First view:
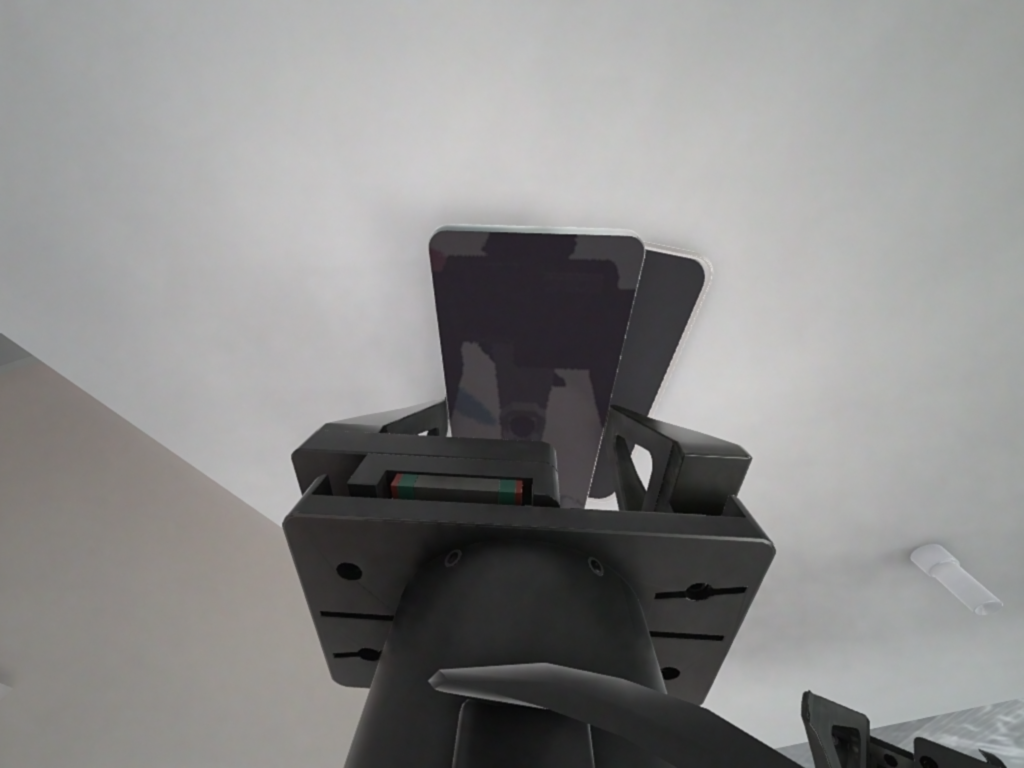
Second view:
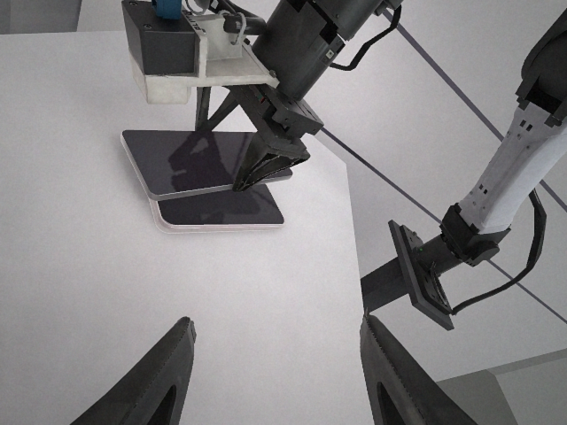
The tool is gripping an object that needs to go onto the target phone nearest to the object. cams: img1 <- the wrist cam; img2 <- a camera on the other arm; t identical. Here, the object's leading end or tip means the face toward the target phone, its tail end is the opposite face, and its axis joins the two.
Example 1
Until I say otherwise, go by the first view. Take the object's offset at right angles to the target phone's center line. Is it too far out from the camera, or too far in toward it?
Too far in toward the camera, 6.8 mm.
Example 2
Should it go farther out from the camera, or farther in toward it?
Farther out from the camera, 6.8 mm.
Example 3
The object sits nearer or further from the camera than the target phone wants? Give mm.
Nearer, 6.8 mm.
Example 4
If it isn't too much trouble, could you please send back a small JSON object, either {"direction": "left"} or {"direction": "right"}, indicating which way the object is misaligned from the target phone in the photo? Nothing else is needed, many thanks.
{"direction": "left"}
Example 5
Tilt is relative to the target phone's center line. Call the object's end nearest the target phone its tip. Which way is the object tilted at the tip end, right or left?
Right
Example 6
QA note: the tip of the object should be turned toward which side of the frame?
Left
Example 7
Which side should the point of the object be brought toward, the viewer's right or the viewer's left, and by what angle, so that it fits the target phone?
The viewer's left, 2°
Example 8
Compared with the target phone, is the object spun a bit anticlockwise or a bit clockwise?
anticlockwise
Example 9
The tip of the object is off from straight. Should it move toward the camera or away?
away
